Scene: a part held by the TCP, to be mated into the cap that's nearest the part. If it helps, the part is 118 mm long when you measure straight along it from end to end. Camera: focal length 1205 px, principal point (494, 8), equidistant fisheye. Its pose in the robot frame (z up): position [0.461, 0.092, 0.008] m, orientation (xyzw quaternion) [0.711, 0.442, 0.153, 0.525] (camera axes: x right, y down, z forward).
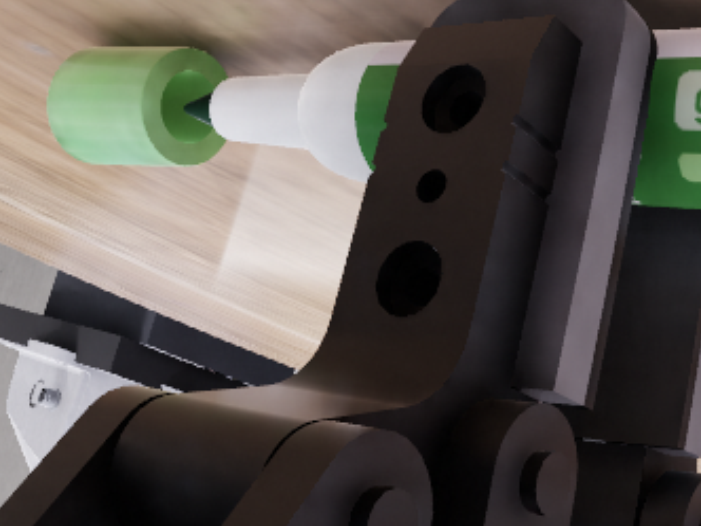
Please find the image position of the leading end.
(192, 108)
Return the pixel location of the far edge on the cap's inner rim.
(218, 107)
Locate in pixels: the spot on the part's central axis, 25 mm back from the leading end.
(331, 112)
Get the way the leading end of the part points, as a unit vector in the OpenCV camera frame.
[-0.82, 0.04, 0.57]
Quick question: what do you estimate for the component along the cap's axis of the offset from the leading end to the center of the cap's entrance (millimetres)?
1.1
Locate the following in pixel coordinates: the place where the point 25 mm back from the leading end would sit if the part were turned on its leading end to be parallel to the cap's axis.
(324, 109)
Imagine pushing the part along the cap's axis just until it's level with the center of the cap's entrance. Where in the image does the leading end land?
(187, 108)
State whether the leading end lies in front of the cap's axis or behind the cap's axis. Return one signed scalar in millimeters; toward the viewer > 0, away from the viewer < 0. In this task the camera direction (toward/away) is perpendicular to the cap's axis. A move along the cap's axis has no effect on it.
0.4
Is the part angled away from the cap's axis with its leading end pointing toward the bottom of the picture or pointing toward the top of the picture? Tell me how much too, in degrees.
1° up
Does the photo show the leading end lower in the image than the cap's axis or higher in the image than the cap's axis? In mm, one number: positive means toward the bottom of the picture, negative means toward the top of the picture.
0.2
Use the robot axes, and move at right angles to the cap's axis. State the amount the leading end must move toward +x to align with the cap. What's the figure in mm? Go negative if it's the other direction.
0.3
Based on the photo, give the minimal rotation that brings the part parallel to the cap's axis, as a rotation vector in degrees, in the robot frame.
[0, 0, 3]
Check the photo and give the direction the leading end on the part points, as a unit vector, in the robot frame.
[-0.05, -1.00, 0.00]
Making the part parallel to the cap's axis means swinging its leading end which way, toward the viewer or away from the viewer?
away
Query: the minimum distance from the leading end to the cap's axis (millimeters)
0.5
